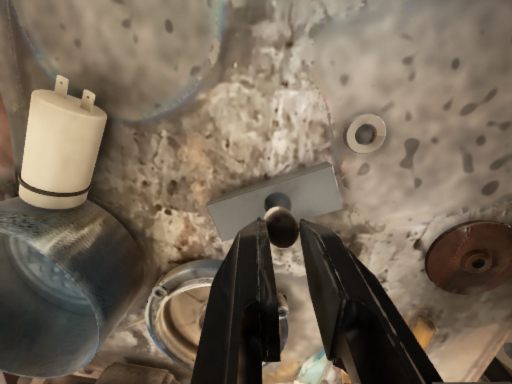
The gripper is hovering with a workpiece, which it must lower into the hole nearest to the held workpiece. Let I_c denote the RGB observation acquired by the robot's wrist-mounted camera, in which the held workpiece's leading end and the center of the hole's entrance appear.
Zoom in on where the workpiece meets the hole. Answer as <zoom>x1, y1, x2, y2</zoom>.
<zoom>220, 170, 320, 270</zoom>
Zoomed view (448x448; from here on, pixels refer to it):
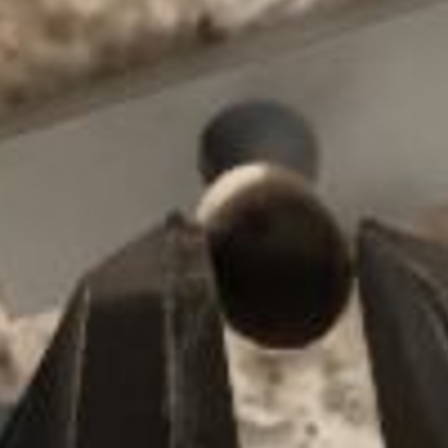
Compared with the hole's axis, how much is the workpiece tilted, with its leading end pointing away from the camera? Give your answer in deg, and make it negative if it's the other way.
10
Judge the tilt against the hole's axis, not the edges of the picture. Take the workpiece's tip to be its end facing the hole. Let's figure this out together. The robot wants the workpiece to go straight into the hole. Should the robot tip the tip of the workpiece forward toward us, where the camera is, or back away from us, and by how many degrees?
Forward toward us, 10 degrees.
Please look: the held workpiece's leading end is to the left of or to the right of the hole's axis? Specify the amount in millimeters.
0.2 mm right
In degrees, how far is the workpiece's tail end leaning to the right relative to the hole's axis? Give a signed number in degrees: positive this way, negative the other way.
4
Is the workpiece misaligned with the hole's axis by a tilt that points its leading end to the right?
No
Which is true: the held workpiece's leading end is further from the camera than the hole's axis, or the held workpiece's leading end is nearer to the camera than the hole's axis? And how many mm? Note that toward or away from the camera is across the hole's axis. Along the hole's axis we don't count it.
0.8 mm further
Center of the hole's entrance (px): (258, 161)
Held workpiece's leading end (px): (263, 232)
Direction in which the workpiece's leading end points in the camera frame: [0.02, -0.14, 0.99]
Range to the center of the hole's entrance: 13.3 cm
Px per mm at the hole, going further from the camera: 6.5
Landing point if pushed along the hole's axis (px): (260, 166)
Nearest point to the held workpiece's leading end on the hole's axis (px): (261, 226)
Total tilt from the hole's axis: 11 deg
